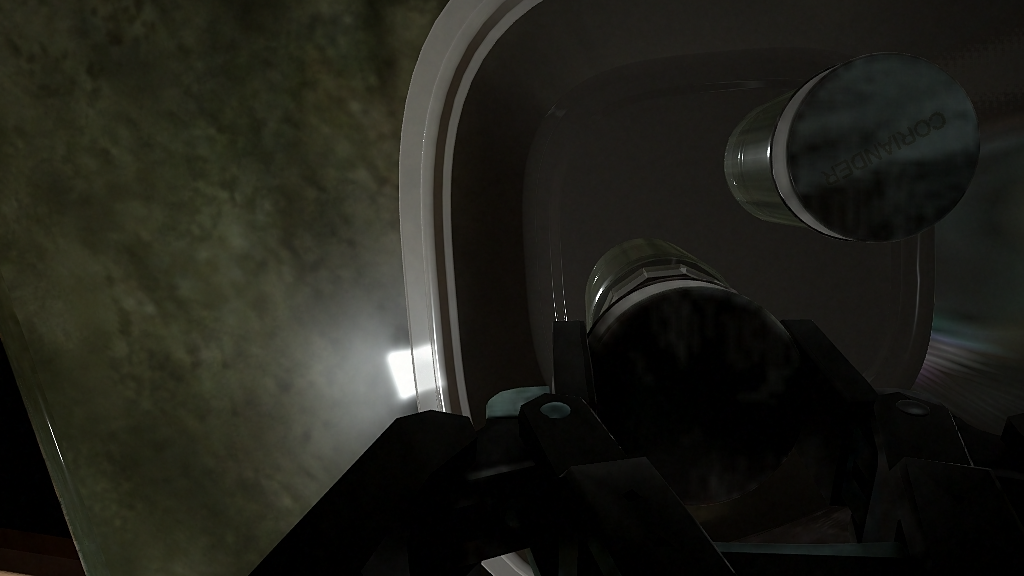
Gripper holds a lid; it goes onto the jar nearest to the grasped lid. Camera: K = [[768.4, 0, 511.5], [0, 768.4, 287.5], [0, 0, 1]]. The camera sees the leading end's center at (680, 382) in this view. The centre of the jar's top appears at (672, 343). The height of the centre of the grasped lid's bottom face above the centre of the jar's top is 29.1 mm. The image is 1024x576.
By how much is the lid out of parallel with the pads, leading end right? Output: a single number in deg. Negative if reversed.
1
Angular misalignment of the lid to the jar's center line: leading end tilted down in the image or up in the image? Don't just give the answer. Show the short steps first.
Leading end at (680, 382)
10 mm back along its center line: (690, 393)
If it were straight, that would be at (687, 395)
The difference has a component of 1.6 px up in the image
At about 4.92 px/mm, that's 1.6 / 4.92 = 0.3 mm
Its rear end leans asin(0.3 / 10) = 2° that way, so its leading end points down in the image
Answer: Down
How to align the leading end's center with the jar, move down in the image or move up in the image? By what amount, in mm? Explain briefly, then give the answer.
Leading end at (680, 382), jar at (672, 343)
Gap along the axis ≈ 29.1 mm
Pushed straight on, it lands at (665, 353)
Its miss has a component of 9.6 px down in the image
Scale that way ≈ 3.96 px/mm
Offset = 9.6 / 3.96 = 2.4 mm
Answer: Up, 2.4 mm
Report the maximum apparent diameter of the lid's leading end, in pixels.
214 px
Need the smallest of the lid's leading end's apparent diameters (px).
207 px
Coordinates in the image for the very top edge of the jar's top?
(674, 267)
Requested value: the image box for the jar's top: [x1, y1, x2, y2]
[596, 268, 748, 416]
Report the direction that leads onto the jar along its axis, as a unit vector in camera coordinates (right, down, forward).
[0.09, -0.13, 0.99]
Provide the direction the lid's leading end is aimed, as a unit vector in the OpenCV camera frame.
[0.03, -0.10, 0.99]
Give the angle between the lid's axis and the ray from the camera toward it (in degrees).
16 degrees
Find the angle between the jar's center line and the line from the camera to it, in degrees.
13 degrees
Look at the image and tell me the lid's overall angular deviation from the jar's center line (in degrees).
4 degrees
